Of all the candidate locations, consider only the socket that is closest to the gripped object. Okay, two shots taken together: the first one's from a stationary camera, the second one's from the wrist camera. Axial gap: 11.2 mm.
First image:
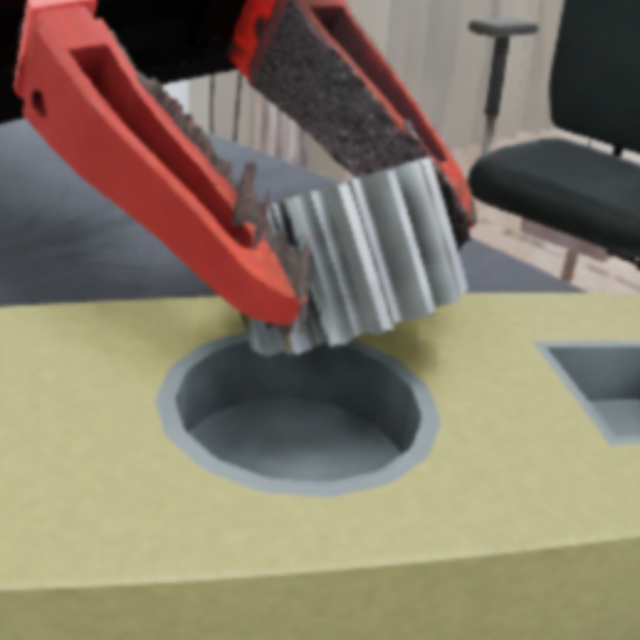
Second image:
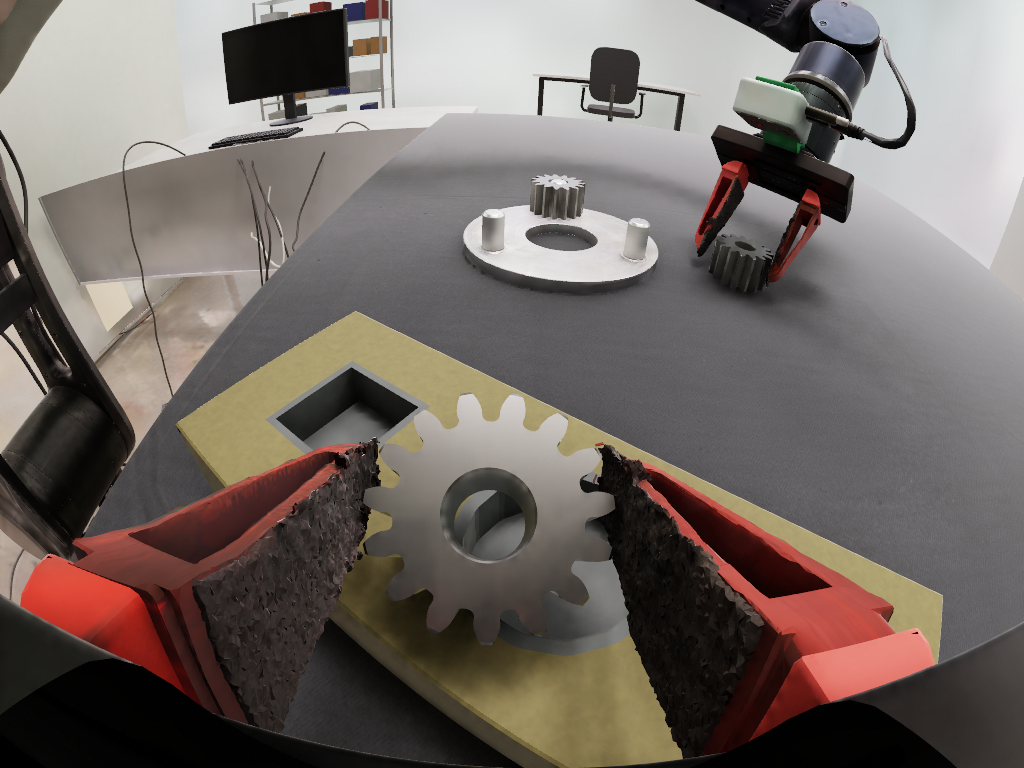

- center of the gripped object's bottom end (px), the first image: (359, 318)
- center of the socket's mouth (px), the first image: (299, 400)
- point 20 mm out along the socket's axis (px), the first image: (308, 303)
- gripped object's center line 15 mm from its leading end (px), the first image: (336, 241)
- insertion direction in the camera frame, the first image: [-0.01, 0.80, 0.61]
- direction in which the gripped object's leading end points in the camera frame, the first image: [0.32, 0.92, 0.24]
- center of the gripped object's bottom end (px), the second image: (489, 524)
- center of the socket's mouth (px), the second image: (559, 549)
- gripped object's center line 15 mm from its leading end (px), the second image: (489, 519)
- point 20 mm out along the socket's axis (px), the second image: (570, 498)
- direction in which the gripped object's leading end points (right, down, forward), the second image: [-0.04, 0.35, 0.94]
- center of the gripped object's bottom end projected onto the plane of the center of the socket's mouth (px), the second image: (489, 551)
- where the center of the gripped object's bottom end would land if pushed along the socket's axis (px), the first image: (353, 368)
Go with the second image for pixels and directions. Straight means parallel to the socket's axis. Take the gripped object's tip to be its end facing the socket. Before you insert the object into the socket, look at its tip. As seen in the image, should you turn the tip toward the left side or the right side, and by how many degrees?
The right side, 4 degrees
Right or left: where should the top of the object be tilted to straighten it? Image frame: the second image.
left
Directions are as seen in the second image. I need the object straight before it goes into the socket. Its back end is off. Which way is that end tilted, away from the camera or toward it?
Toward the camera.
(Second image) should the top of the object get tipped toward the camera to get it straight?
no
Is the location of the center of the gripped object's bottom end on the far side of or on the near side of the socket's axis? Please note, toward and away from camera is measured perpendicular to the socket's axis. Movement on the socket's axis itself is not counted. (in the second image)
near side
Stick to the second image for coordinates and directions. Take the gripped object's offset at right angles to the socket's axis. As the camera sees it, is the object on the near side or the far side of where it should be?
the near side
